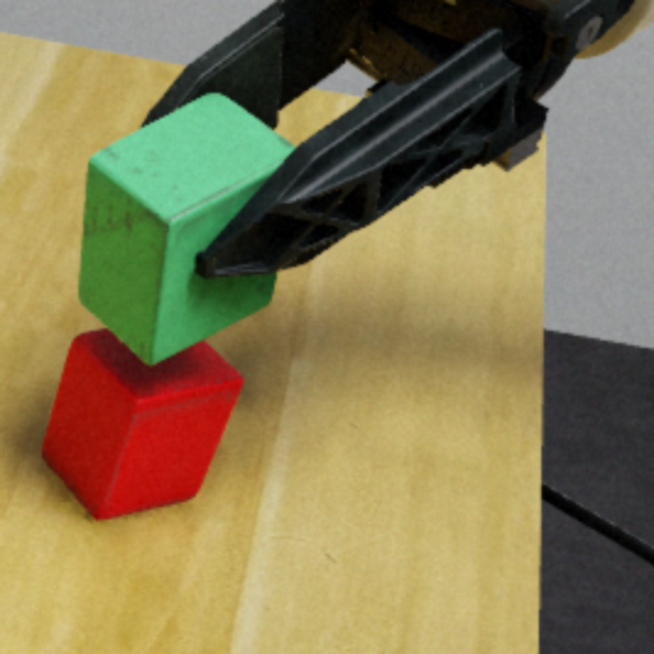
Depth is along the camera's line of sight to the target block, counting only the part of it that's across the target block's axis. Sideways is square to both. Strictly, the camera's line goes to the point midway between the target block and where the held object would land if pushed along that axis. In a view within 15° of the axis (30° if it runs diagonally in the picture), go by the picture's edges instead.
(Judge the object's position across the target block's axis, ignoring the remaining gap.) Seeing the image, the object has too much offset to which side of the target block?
The left
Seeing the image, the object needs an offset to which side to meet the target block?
The right
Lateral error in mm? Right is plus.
-1.4 mm
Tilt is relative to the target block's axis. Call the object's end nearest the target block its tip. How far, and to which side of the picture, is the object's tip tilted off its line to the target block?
11° to the right
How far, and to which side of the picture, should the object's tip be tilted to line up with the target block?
11° to the left
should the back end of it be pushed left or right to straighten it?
right
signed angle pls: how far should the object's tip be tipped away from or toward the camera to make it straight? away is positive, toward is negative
-11°
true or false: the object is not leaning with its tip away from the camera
false
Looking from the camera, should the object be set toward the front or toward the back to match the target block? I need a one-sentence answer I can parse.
It should be set toward the back.
